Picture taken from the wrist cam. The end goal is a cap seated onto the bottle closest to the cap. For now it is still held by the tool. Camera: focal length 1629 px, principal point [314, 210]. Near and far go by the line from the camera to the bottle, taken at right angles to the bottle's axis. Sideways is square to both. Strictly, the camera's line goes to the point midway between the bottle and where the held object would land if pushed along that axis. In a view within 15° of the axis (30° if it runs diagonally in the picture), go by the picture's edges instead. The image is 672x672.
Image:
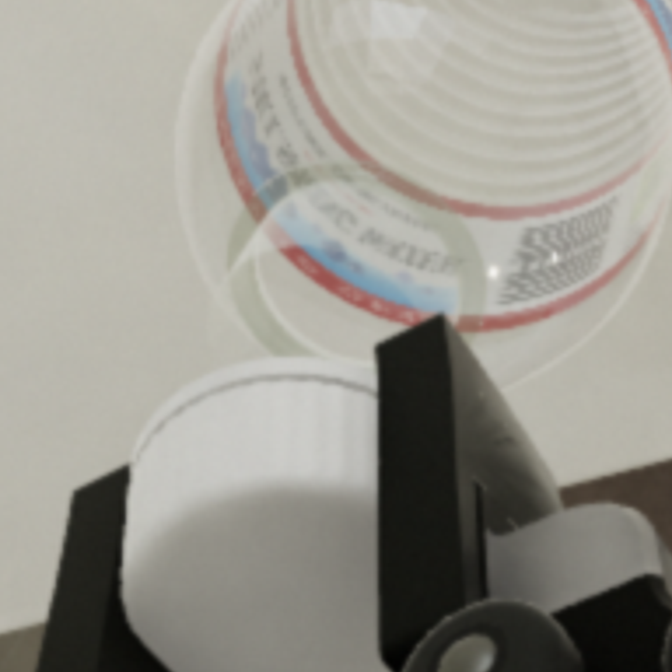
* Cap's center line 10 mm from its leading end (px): [290, 563]
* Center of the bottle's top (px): [352, 284]
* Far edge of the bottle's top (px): [303, 380]
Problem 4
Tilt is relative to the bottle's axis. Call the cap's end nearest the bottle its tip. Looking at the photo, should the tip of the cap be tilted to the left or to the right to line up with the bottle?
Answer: To the right.
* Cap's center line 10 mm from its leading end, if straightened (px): [254, 552]
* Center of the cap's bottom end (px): [290, 481]
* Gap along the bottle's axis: 40 mm
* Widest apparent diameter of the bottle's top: 267 px
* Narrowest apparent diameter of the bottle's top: 221 px
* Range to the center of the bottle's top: 18.1 cm
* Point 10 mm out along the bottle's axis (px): [327, 331]
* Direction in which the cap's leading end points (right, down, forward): [-0.02, -0.55, 0.83]
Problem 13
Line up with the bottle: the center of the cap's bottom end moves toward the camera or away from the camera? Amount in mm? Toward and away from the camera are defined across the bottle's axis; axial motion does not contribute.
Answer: 5 mm away
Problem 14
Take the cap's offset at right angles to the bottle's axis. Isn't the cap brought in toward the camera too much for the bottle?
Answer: Yes
